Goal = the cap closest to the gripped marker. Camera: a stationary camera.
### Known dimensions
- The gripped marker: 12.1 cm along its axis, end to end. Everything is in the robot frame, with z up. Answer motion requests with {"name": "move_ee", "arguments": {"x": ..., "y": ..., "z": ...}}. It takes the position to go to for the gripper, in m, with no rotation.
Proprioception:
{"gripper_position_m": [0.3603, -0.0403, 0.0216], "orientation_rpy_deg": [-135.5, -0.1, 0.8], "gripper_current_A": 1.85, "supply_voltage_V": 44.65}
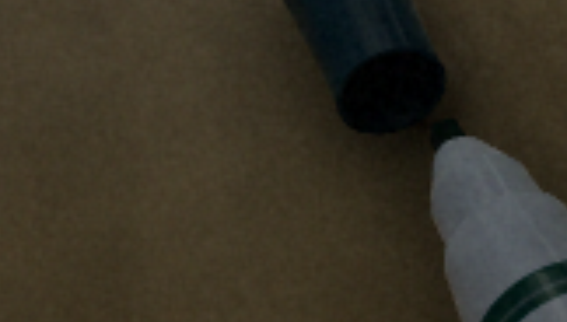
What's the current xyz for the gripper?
[0.3603, -0.0403, 0.0216]

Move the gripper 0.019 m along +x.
{"name": "move_ee", "arguments": {"x": 0.3793, "y": -0.0403, "z": 0.0216}}
